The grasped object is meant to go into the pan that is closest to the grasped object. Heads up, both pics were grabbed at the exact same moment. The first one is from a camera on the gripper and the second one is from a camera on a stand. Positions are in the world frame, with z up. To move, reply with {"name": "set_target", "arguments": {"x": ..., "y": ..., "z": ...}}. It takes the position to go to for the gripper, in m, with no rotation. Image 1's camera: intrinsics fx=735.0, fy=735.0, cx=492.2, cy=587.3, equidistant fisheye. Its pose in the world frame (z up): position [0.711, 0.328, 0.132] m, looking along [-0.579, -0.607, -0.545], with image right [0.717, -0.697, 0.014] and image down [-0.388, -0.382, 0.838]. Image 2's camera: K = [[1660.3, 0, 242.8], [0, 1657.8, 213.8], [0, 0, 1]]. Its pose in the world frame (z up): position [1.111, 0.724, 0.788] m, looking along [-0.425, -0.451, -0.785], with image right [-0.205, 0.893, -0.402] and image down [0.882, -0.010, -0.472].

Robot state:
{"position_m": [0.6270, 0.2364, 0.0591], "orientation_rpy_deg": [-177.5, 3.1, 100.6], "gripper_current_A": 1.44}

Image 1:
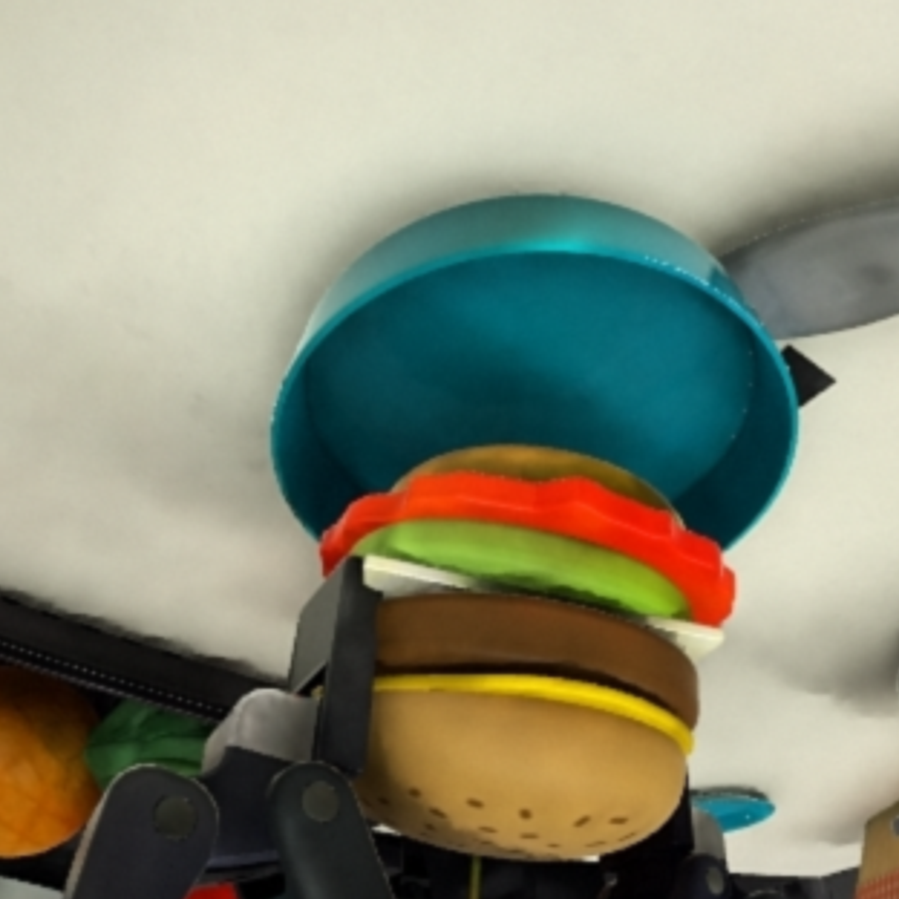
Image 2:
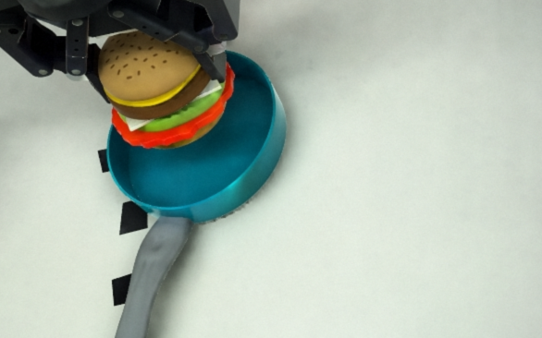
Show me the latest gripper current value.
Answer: 1.44 A
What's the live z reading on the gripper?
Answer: 0.0591 m
